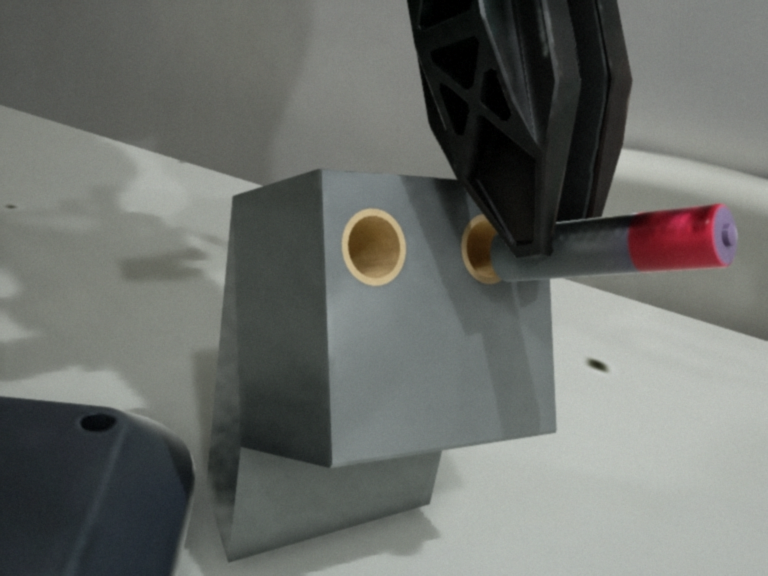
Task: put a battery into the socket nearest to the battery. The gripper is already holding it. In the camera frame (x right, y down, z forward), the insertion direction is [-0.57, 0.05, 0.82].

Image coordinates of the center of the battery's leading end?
(503, 255)

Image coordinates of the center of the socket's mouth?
(488, 248)

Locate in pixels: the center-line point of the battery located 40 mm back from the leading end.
(705, 237)

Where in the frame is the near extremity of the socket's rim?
(466, 251)

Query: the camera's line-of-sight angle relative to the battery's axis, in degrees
55°

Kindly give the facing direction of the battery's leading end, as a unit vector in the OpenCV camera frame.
[-0.73, 0.05, 0.69]

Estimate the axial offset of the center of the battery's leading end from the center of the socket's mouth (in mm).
4.3 mm

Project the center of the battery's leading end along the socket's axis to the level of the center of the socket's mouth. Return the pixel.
(488, 257)

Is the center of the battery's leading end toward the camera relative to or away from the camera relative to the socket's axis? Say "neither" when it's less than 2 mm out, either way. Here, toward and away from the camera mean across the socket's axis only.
neither

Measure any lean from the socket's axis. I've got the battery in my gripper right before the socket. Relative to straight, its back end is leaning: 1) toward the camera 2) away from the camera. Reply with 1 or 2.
2

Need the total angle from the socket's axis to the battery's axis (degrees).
12°
